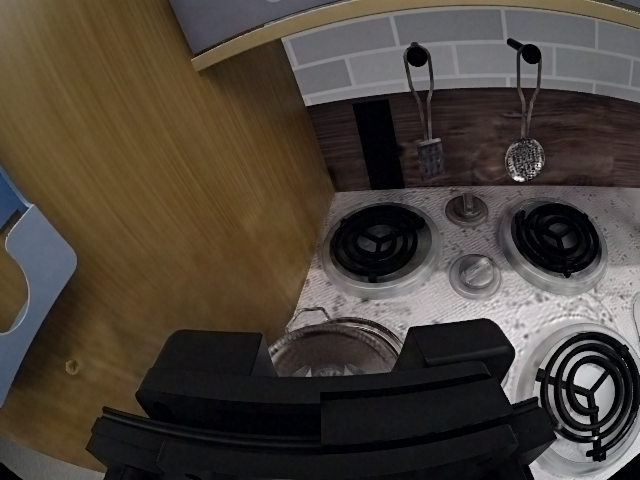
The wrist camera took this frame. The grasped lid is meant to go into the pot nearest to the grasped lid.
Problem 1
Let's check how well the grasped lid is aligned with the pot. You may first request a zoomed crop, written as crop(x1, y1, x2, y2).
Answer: crop(220, 210, 490, 480)
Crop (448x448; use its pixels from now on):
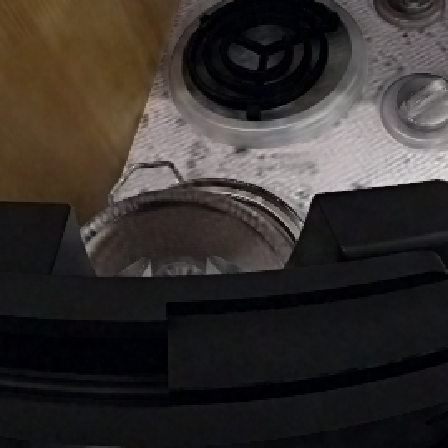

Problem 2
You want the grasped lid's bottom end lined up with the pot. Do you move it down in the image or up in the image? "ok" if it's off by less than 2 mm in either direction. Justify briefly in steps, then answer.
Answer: Leading end at [178, 301], pot at [196, 283]
Gap along the axis ≈ 21.0 mm
Pushed straight in, it lands at [193, 314]
Its miss has a component of 30.8 px down in the image
Scale that way ≈ 2.31 px/mm
Offset = 30.8 / 2.31 = 13.3 mm
So: Up

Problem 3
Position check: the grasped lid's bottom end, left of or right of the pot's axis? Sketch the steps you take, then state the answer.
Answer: Leading end at [178, 301], pot at [196, 283]
Gap along the axis ≈ 21.0 mm
Pushed straight in, it lands at [193, 314]
Its miss has a component of 4.2 px left
Scale that way ≈ 2.45 px/mm
Offset = 4.2 / 2.45 = 1.7 mm
So: Left

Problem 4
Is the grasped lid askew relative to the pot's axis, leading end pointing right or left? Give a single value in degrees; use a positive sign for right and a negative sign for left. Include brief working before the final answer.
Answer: Leading end at [178, 301]
10 mm back along its center line: [179, 294]
If it were straight, that would be at [170, 294]
The difference has a component of 8.1 px right
At about 2.85 px/mm, that's 8.1 / 2.85 = 2.8 mm
Its back end leans asin(2.8 / 10) = 16° that way, so its leading end points left
So: -16
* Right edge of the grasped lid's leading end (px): [307, 294]
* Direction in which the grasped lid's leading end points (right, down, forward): [0.00, 0.70, 0.71]
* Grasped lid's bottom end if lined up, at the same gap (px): [182, 267]
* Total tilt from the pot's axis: 17 deg
